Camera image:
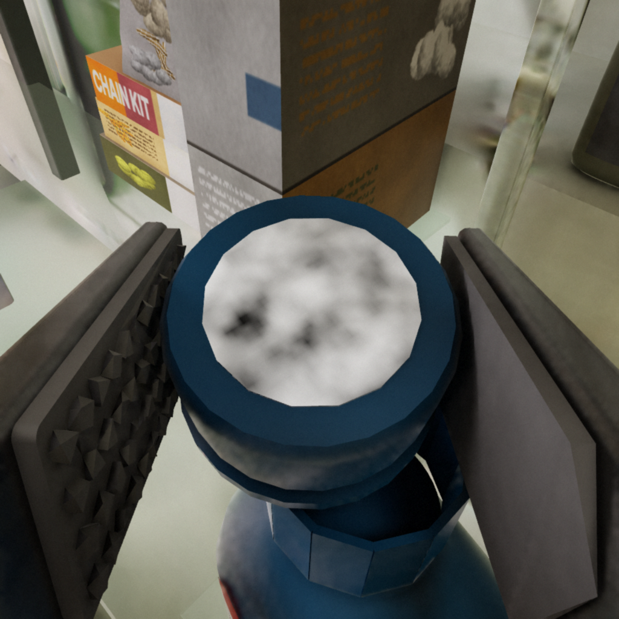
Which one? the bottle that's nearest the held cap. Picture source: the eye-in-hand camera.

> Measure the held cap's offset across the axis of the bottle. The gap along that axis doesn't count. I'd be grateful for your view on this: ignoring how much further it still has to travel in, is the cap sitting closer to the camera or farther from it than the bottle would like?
farther

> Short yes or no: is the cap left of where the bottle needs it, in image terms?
Yes

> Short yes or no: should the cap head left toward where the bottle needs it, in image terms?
No

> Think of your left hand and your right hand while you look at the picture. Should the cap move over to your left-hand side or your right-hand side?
It should move over to the right-hand side.

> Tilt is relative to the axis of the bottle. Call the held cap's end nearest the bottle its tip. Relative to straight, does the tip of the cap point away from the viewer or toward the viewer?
away
